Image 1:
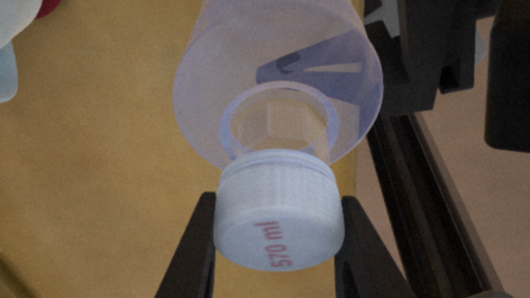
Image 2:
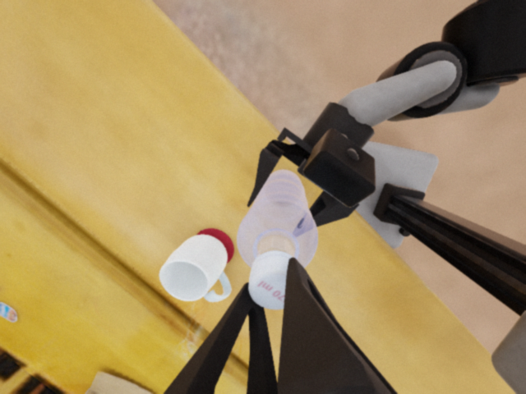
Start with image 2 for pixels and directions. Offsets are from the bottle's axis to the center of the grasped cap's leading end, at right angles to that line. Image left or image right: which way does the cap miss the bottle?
Image right

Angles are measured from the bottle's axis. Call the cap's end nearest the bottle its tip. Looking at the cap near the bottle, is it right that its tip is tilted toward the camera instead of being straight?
Yes

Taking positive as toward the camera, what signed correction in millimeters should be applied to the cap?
+2.3 mm

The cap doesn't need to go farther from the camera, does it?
No, it doesn't.

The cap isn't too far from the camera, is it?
Yes, it is.

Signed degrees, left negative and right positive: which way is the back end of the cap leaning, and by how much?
+6°

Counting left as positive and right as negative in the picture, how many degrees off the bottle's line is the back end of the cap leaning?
-6°
